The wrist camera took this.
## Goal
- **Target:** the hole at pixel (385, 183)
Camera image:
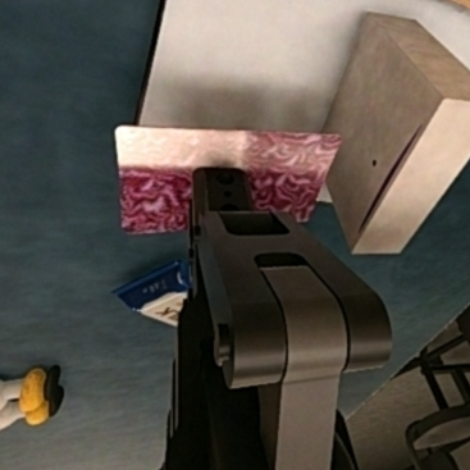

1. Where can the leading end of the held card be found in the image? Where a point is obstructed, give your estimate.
x=324, y=181
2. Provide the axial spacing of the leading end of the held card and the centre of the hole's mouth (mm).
19.8 mm
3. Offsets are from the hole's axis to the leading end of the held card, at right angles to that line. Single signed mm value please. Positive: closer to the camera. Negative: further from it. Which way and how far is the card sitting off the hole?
-19.5
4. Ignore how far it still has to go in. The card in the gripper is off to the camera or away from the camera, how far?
Away from the camera, 19.5 mm.
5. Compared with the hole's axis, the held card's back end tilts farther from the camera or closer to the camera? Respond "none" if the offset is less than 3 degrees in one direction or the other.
none
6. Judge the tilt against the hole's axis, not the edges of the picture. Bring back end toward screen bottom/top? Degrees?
Toward screen top, 2°
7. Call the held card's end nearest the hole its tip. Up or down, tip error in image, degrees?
Up 2°
